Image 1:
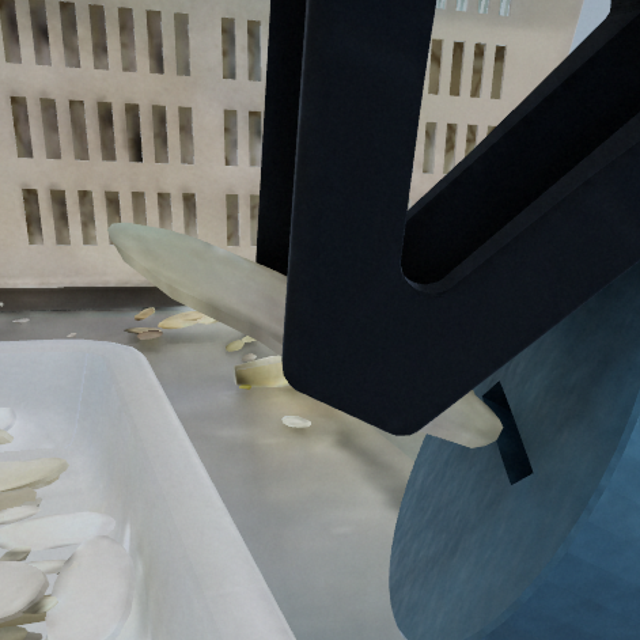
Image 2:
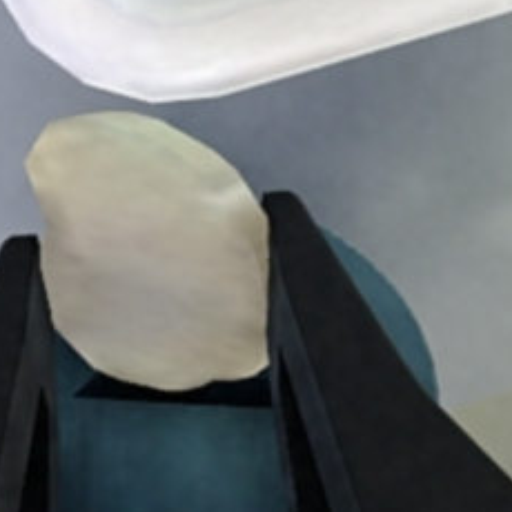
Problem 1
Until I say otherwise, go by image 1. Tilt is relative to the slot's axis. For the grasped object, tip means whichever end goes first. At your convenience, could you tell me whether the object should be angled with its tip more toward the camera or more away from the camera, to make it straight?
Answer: Toward
